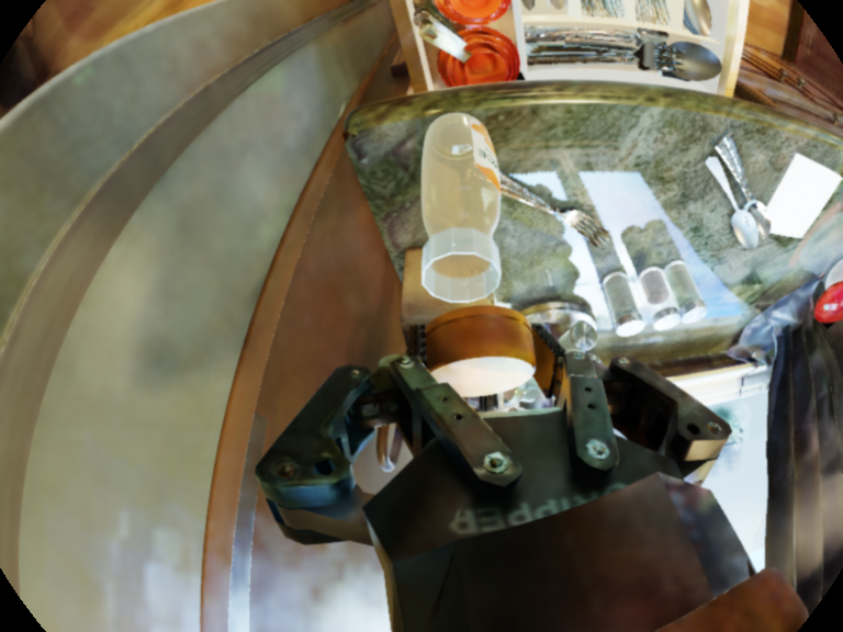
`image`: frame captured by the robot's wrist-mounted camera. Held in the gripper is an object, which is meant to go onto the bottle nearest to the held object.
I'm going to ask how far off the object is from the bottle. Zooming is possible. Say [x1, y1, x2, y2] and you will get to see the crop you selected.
[330, 110, 630, 410]
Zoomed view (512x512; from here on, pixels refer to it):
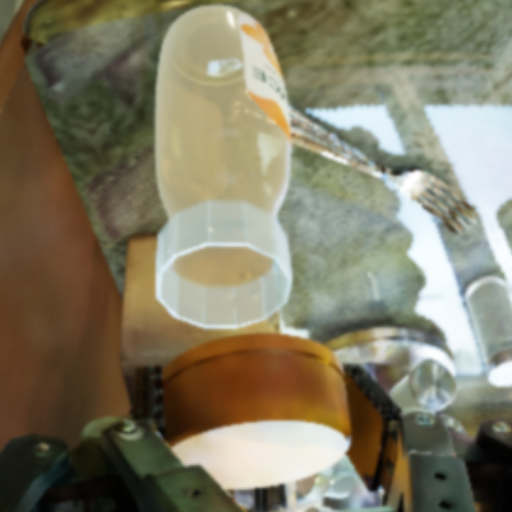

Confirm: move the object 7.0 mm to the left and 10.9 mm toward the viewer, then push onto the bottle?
Not yet. That move goes the wrong way. Swing the object's rear end 3° to the left, pivoting on its leading end. Shift the object 7.0 mm to the left and 10.9 mm away from the viewer. Then slide it straight on.
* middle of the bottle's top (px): (223, 289)
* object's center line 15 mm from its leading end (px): (254, 430)
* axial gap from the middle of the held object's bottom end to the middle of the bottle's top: 43.8 mm
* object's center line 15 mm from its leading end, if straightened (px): (251, 430)
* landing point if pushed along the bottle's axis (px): (243, 267)
